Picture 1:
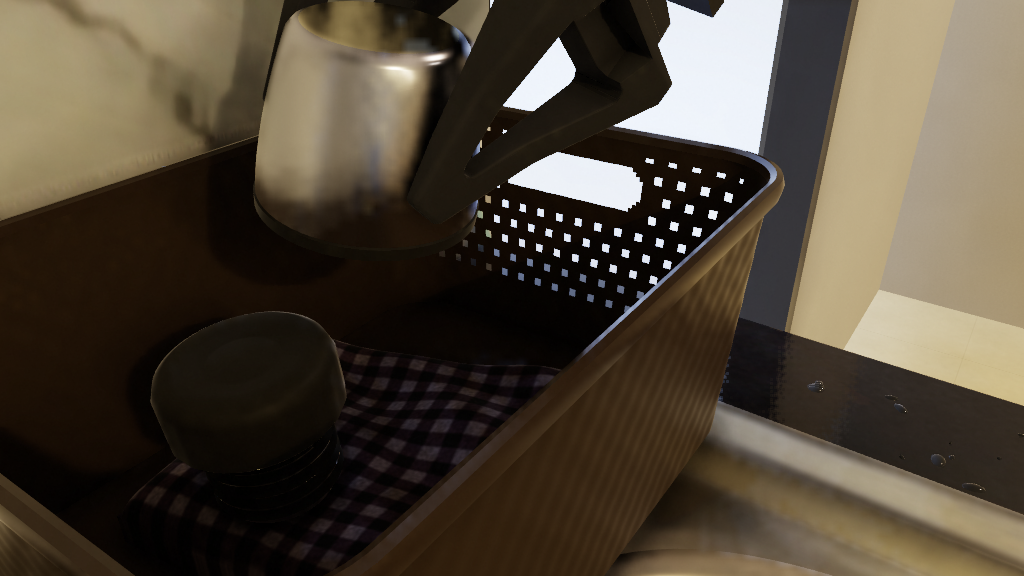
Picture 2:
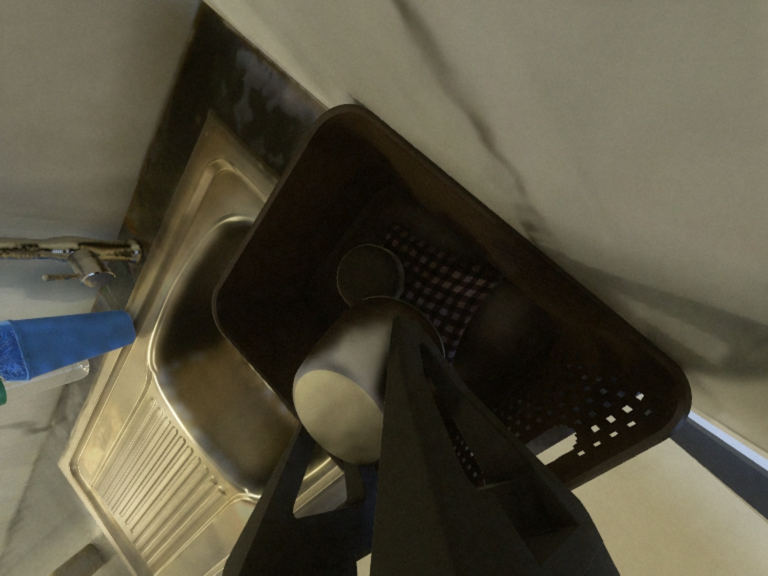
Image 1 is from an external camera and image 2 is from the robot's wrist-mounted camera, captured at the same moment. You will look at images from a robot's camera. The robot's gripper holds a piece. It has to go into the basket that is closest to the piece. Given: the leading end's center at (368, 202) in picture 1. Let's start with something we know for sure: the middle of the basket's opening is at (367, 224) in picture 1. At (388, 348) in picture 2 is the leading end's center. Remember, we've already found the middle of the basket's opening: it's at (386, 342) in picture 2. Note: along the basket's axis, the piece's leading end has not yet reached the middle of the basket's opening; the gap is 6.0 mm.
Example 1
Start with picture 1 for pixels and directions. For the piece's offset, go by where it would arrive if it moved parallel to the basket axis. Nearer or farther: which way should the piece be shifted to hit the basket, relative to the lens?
Nearer
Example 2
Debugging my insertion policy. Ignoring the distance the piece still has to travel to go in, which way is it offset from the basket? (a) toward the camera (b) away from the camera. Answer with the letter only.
b
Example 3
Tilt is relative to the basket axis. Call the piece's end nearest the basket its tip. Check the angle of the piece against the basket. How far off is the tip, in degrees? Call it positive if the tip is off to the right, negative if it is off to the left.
-8°
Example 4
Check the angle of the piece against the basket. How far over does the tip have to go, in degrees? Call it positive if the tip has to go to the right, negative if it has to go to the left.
+8°
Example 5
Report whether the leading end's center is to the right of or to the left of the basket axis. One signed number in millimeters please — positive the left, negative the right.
-1.0
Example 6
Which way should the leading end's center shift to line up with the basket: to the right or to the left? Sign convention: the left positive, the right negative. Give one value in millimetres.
1.0
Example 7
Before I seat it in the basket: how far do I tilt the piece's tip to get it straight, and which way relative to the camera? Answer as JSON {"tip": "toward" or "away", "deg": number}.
{"tip": "toward", "deg": 7}
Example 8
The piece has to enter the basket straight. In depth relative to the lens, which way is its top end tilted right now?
Toward the lens
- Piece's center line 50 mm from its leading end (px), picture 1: (381, 36)
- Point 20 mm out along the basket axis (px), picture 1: (361, 161)
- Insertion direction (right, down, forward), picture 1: [0.00, 0.87, 0.49]
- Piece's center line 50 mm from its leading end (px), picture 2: (341, 413)
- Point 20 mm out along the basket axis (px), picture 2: (376, 356)
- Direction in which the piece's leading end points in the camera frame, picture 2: [0.39, -0.28, 0.88]
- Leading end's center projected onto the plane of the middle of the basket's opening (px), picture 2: (391, 344)
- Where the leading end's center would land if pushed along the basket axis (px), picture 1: (370, 220)
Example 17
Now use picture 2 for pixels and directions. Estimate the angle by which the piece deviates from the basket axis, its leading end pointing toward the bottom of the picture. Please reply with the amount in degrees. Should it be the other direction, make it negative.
-9
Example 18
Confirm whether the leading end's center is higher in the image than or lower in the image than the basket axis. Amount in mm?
Lower, 0.8 mm
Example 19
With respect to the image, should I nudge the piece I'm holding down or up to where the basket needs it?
up
